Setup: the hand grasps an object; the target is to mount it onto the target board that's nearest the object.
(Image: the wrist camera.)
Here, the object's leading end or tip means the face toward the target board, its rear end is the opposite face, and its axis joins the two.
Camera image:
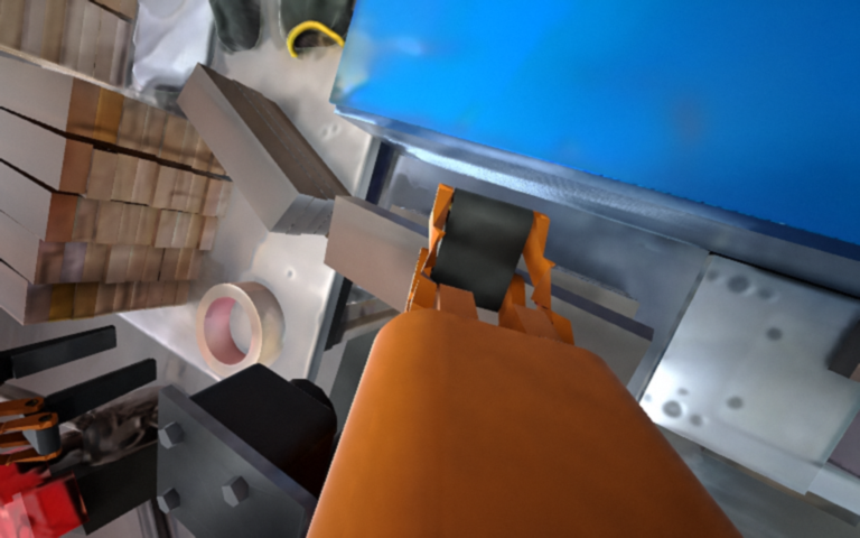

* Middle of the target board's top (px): (487, 278)
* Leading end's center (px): (456, 285)
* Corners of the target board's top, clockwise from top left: (391, 203), (641, 303), (606, 372), (372, 260)
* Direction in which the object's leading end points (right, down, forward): [0.58, -0.12, 0.81]
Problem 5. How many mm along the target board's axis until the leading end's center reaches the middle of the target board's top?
Hard to tell when looking along the axis: about 41 to 65 mm. A side view would settle it.
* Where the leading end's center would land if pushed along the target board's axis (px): (480, 279)
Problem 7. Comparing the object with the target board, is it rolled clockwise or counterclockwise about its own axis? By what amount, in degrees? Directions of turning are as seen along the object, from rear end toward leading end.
0 deg
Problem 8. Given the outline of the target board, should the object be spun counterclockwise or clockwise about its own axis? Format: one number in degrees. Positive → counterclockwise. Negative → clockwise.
0
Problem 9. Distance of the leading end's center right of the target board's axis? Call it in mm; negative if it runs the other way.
-5
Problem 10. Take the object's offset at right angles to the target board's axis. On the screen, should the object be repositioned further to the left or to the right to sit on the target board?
It should be repositioned further to the right.
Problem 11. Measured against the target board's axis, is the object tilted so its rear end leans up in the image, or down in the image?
Down
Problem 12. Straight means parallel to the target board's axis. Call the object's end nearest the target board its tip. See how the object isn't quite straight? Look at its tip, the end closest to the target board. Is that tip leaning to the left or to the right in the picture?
Right
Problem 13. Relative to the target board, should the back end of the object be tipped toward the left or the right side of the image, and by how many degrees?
Toward the right side, 13 degrees
